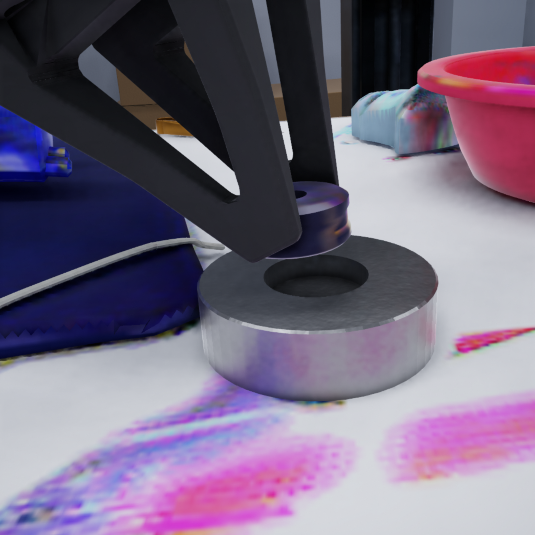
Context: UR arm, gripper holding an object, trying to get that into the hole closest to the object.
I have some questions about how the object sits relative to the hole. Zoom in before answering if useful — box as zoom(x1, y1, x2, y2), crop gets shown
zoom(180, 140, 440, 400)
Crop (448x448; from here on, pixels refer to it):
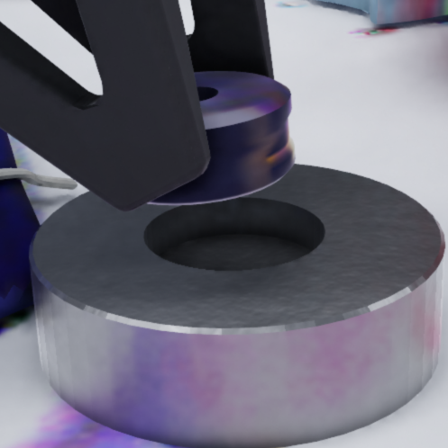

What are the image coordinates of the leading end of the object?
(197, 171)

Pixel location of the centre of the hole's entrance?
(233, 231)

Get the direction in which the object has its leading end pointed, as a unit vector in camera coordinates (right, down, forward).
[0.11, 0.92, 0.36]

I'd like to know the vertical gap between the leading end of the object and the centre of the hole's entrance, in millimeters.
15 mm

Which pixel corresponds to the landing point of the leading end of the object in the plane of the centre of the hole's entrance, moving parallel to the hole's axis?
(201, 265)

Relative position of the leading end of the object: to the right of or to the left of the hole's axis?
Left

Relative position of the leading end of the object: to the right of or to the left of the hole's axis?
Left

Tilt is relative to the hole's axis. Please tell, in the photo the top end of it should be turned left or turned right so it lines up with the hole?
right

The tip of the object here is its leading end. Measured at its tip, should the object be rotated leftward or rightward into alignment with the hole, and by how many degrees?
Leftward, 3°

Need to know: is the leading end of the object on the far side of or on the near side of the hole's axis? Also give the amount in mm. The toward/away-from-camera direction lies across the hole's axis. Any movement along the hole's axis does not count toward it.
Near side, 12 mm

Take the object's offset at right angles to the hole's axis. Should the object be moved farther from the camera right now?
Yes

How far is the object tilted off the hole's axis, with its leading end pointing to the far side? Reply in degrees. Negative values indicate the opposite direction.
-1

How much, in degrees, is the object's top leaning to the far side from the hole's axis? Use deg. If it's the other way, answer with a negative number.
1
